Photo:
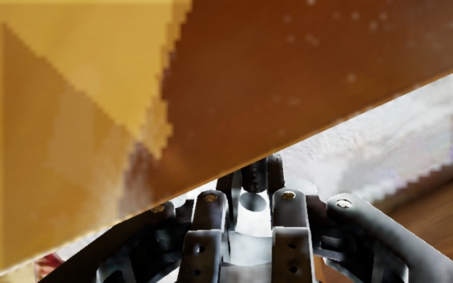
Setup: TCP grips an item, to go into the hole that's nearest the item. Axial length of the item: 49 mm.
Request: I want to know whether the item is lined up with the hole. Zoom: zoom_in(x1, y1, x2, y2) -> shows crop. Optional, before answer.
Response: zoom_in(200, 160, 300, 260)
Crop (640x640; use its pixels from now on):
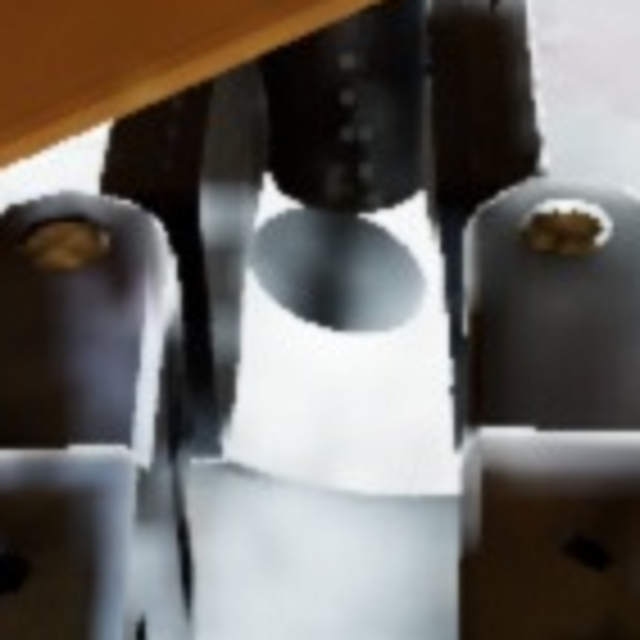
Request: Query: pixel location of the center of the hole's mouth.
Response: [337, 268]
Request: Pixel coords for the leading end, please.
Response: [351, 184]
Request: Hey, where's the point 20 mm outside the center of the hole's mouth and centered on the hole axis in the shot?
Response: [388, 52]
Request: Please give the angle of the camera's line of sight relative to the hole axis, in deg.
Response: 54 degrees
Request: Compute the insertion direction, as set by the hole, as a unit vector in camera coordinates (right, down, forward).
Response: [-0.16, 0.87, 0.47]
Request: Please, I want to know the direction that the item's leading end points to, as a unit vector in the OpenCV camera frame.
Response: [0.08, 0.92, 0.39]
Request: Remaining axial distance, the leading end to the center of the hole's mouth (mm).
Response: 7.9 mm
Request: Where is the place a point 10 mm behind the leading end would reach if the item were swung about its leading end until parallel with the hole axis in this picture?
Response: [377, 74]
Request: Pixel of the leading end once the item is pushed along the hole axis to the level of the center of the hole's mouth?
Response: [331, 267]
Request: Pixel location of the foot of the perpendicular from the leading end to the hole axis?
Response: [357, 185]
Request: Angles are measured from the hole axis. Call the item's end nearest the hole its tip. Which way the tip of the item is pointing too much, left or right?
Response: It points too much to the right.
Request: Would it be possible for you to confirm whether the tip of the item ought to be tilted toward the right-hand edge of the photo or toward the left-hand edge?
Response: It ought to be tilted toward the left-hand edge.
